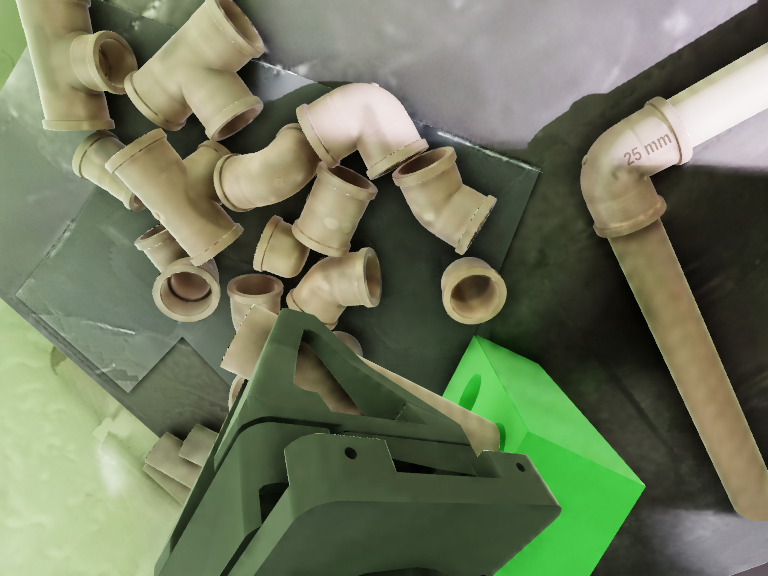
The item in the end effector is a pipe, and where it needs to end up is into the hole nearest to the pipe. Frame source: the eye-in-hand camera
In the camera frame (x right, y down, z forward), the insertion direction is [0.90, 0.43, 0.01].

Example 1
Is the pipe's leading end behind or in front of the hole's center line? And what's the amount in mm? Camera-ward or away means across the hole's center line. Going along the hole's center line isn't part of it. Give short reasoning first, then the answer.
Leading end at [481, 452], hole at [487, 456]
Gap along the axis ≈ 2.5 mm
Pushed straight in, it lands at [486, 454]
Its miss has a component of 1.4 px away from the viewer
Scale that way ≈ 0.88 px/mm
Offset = 1.4 / 0.88 = 1.6 mm
So: 1.6 mm behind

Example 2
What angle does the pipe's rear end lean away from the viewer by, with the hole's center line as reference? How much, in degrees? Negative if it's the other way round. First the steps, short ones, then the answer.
If it were straight, the pipe would be seen about 71° from end-on
It's seen about 61° from end-on
Its rear end leans 71 - 61 = 10° toward the viewer, so its leading end points away from the viewer
So: -10
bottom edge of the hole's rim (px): [474, 491]
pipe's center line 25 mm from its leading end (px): [429, 427]
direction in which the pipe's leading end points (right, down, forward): [0.87, 0.46, 0.17]
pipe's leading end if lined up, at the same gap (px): [481, 453]
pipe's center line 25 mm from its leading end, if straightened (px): [426, 426]
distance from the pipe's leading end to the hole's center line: 1.7 mm
